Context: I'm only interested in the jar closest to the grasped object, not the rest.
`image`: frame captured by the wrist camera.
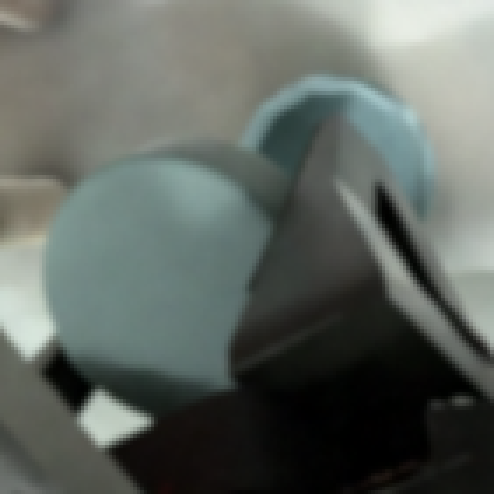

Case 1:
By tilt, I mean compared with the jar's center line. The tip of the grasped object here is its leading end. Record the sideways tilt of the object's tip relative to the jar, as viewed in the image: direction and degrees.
Right, 10°
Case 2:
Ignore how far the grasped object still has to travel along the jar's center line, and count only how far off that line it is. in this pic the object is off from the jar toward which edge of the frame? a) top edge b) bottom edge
b
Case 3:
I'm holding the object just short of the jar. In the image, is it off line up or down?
down
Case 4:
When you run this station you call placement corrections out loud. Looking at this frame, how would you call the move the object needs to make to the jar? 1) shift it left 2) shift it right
2
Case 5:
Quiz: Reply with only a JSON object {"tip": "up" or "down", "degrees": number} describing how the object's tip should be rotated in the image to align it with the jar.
{"tip": "down", "degrees": 12}
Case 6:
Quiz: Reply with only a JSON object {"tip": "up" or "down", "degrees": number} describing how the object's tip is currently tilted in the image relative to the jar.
{"tip": "up", "degrees": 12}
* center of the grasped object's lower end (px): [205, 265]
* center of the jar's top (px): [329, 175]
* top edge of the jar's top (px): [329, 78]
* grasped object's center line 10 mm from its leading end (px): [180, 285]
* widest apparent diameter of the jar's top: 193 px
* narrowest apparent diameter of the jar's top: 189 px
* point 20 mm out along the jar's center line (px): [318, 176]
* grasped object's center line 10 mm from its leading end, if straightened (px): [191, 271]
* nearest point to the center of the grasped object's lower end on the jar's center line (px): [309, 177]
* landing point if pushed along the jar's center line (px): [242, 249]
